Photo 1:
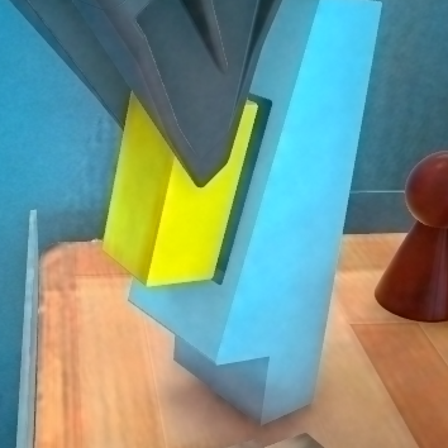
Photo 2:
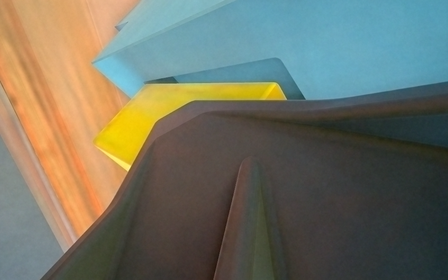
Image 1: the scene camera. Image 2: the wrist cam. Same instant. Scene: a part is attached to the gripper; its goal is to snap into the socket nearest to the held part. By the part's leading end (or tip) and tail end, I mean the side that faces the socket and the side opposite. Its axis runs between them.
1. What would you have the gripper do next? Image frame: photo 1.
Swing the part's tail end 4.3 degrees towards the camera, pivoting on its leading end. Roll it 2.4 degrees counterclockwise, as seen from its tail end. Then guide it straight in.
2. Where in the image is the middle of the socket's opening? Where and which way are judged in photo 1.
(213, 182)
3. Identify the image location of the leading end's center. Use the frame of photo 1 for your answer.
(208, 180)
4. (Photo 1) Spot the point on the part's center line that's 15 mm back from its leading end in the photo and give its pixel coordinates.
(171, 182)
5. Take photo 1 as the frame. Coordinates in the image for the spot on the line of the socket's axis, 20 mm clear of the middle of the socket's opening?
(167, 183)
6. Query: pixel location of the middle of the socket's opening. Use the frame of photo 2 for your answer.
(222, 109)
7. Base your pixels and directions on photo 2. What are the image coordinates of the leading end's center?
(220, 116)
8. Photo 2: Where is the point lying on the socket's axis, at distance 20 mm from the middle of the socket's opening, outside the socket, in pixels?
(188, 163)
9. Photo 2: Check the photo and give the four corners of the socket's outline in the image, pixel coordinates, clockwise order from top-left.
(142, 81), (279, 56), (337, 149), (197, 133)
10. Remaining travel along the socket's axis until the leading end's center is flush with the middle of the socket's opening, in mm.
3 mm
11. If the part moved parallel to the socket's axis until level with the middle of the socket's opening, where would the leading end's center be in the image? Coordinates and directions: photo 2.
(224, 110)
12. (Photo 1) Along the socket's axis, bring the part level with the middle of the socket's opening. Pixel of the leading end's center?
(214, 180)
